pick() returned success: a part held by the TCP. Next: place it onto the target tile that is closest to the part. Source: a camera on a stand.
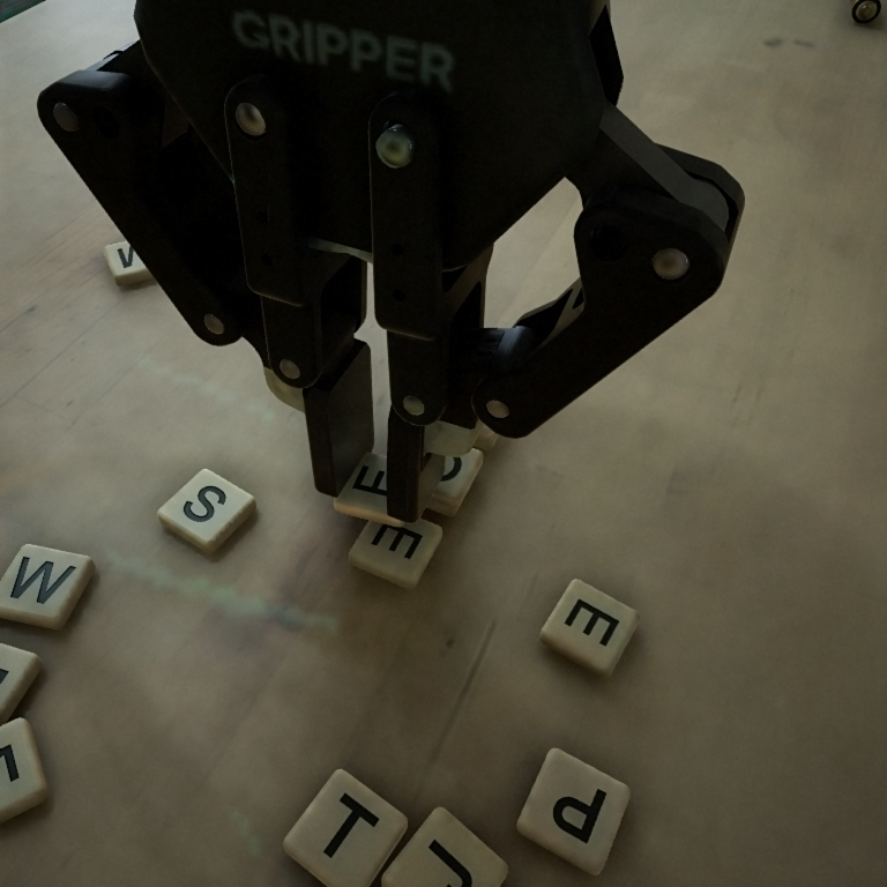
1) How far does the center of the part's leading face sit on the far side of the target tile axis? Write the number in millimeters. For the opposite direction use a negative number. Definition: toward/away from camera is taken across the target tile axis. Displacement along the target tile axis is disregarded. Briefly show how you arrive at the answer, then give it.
Bottom at [379, 492], target tile at [396, 540]
Gap along the axis ≈ 4.7 mm
Pushed straight on, it lands at [379, 502]
Its miss has a component of 37.5 px away from the camera
Scale that way ≈ 3.15 px/mm
Offset = 37.5 / 3.15 = 11.9 mm
Final answer: +11.9
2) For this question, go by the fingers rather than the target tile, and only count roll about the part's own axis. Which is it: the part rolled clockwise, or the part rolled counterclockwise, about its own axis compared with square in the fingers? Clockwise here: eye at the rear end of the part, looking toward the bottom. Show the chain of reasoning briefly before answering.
Across its bottom, its midline runs from [345, 484] to [413, 500]
Square in the fingers, that would run from [347, 481] to [412, 504]
So it's rolled about 7° counterclockwise
Final answer: Counterclockwise
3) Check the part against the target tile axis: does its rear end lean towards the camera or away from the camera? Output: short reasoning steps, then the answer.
Bottom at [379, 492]
10 mm back along its center line: [378, 468]
If it were straight, that would be at [378, 469]
The difference has a component of 1.4 px away from the camera
At about 3.11 px/mm, that's 1.4 / 3.11 = 0.5 mm
Its rear end leans asin(0.5 / 10) = 3° that way, so its bottom points towards the camera
Final answer: Away
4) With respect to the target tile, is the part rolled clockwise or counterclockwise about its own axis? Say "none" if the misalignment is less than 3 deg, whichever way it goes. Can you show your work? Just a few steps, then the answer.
Across its bottom, its midline runs from [345, 484] to [413, 500]
Matched to the target tile, that would run from [348, 480] to [412, 504]
So it's rolled about 8° counterclockwise
Final answer: Counterclockwise
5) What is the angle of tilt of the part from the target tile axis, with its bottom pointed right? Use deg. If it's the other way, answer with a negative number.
+1
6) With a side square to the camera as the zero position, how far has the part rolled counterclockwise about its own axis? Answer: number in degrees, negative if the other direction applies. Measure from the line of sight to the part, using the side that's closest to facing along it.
-22
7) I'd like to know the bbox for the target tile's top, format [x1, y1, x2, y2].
[345, 499, 444, 583]
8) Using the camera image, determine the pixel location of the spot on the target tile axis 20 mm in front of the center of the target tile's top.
[395, 494]
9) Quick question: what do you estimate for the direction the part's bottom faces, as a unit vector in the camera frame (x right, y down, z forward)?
[-0.02, 0.67, 0.74]
